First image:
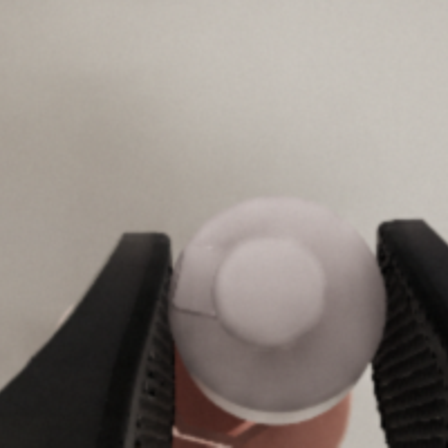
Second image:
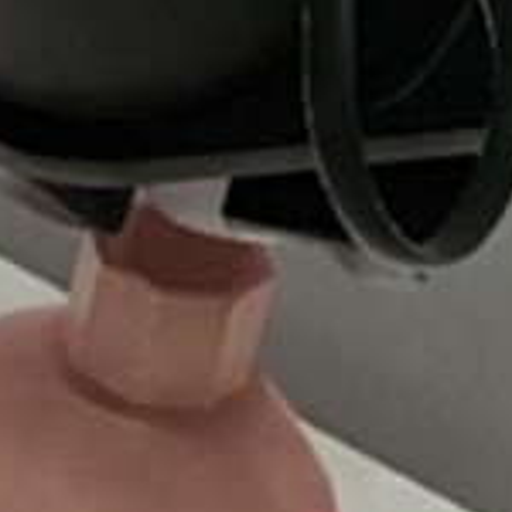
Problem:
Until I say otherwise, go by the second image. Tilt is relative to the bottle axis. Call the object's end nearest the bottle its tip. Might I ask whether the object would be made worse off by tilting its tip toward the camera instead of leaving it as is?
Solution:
Yes
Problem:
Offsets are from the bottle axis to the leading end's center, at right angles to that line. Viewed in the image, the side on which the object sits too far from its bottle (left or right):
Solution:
Right
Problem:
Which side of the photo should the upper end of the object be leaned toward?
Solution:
The right.
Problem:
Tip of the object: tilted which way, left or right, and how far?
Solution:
8° to the right
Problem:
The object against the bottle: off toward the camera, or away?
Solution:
away
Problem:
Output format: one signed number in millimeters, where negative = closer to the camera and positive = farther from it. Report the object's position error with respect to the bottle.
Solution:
3.8
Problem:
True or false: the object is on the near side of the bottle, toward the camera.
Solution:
False
